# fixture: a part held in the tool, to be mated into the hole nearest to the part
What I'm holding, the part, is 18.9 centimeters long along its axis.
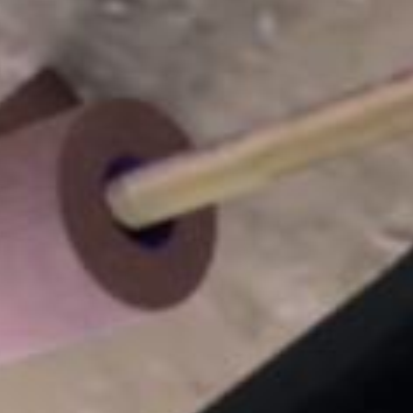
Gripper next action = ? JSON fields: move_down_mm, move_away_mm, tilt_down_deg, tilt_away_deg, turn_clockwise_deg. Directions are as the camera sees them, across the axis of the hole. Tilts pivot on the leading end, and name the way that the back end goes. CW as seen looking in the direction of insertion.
{"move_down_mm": 0.3, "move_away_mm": 2.6, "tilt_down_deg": 0, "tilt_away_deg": 0, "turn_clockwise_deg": 0}
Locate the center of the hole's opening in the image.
[140, 201]
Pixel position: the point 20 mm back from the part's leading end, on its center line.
[330, 130]
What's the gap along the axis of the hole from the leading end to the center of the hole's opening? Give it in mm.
1 mm
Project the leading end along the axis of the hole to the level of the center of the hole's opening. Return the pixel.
[115, 206]
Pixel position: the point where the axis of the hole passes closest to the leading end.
[150, 198]
